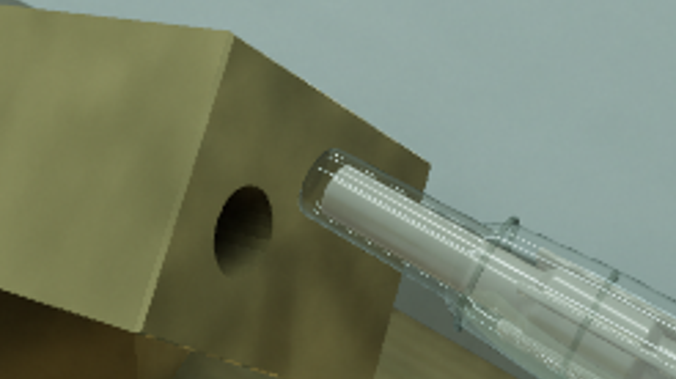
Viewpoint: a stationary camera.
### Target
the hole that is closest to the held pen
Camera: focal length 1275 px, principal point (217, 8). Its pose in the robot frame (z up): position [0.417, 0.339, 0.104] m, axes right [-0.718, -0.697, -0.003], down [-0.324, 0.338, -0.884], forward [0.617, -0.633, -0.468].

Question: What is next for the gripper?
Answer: Tilt the held pen's back end 17 degrees up in the image and 18 degrees closer to the camera, pivoting on its leading end. Move the held pen 6.0 mm down in the image and 4.7 mm closer to the camera. Then slide it straight in.
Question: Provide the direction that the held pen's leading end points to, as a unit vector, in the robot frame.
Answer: [0.97, 0.18, 0.19]
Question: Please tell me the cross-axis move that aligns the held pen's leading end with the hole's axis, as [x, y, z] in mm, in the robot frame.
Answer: [-1.3, 7.2, -2.0]
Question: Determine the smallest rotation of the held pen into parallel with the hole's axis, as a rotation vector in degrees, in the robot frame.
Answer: [-4, 24, -4]
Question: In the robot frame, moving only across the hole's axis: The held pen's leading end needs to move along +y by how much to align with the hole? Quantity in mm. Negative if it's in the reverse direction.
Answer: +7.2
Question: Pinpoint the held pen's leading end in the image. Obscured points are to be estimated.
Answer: (314, 177)
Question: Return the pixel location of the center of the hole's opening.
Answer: (244, 232)
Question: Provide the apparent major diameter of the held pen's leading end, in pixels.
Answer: 75
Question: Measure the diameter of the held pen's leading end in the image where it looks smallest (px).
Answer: 20
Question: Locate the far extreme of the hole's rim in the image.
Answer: (271, 237)
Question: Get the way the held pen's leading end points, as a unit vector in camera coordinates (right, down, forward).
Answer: [-0.82, -0.42, 0.39]
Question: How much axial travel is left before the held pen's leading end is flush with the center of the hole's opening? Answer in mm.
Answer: 2.8 mm
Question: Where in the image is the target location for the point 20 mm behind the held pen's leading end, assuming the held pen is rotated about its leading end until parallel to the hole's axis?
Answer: (521, 218)
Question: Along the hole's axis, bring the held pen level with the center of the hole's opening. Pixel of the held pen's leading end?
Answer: (288, 172)
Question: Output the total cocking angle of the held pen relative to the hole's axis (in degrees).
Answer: 24
